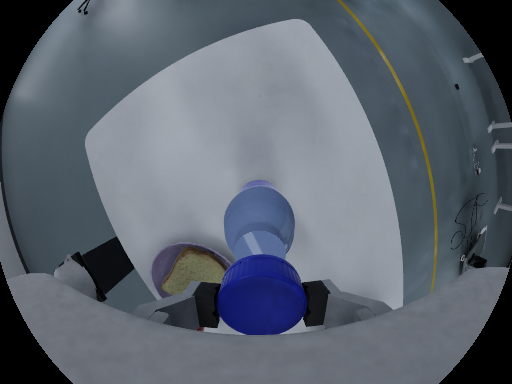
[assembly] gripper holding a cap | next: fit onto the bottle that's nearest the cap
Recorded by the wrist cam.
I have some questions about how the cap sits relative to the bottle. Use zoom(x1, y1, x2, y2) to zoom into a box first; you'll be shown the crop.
zoom(190, 190, 340, 340)
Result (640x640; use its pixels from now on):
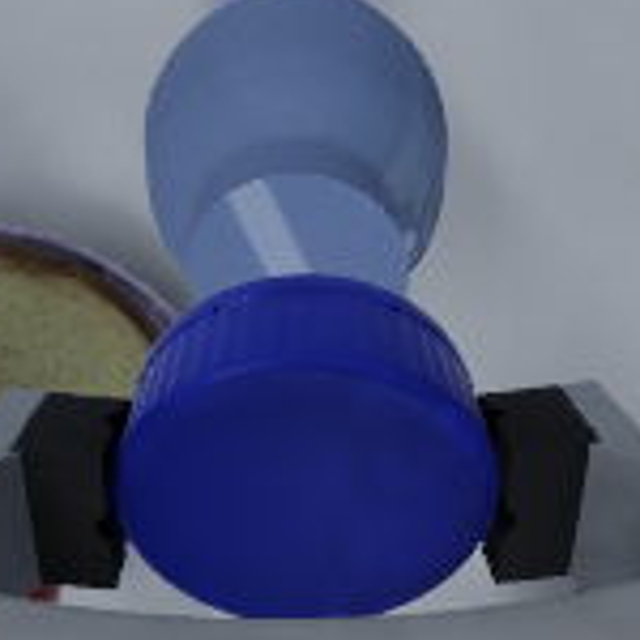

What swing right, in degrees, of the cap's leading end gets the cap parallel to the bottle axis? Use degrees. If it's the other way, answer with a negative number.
-1

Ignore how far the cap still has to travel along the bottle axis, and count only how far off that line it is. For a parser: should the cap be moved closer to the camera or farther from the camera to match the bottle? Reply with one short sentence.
It should be moved closer to the camera.

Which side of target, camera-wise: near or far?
Far.

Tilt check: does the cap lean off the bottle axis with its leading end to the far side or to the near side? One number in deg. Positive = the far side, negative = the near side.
2

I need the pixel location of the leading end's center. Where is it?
[304, 419]

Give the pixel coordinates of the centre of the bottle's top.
[300, 274]

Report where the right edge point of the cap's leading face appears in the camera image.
[471, 407]

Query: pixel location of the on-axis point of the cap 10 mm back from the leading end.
[304, 469]

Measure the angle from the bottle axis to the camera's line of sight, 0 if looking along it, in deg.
27

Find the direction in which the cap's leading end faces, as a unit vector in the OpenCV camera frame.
[0.02, -0.09, 1.00]

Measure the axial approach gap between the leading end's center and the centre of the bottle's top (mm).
32

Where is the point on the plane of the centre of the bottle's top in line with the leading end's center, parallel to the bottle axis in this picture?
[299, 295]
